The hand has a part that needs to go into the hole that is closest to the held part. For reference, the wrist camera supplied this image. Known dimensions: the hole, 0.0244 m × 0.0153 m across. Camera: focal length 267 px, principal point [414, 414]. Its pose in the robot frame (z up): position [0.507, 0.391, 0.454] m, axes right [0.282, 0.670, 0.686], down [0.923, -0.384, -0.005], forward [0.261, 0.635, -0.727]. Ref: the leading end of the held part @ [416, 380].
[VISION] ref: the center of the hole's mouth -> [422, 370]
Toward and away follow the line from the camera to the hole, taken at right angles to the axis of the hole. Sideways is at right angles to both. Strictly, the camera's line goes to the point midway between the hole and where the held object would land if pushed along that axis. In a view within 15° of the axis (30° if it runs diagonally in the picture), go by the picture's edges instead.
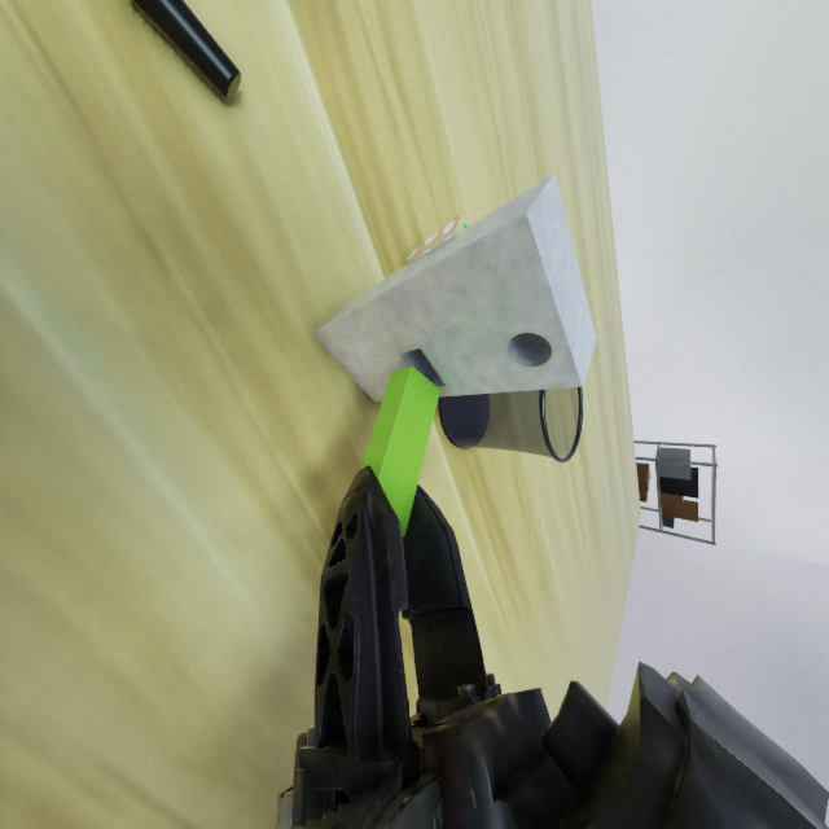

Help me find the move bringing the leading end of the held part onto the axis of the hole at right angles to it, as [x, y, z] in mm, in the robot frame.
[-2.4, -1.2, 3.5]
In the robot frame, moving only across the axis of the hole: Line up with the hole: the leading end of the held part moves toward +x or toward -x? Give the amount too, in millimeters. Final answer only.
-x, 2.4 mm
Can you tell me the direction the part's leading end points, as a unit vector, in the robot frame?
[-0.68, 0.73, -0.08]
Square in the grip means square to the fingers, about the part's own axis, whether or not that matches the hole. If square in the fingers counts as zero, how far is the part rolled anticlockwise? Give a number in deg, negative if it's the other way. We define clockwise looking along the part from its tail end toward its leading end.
-1
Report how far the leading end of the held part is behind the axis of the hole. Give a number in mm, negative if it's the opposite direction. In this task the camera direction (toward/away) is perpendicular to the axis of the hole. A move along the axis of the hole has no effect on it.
+4.4
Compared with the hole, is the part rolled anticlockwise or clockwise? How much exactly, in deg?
Clockwise, 1°
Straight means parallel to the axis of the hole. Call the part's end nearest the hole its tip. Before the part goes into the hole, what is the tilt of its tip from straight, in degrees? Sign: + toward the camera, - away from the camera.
+5°
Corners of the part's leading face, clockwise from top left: [391, 370], [412, 365], [441, 389], [420, 392]
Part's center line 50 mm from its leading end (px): [390, 475]
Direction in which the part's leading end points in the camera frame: [0.24, -0.91, 0.35]
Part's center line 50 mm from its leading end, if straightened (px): [361, 461]
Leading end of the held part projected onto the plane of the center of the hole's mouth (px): [420, 374]
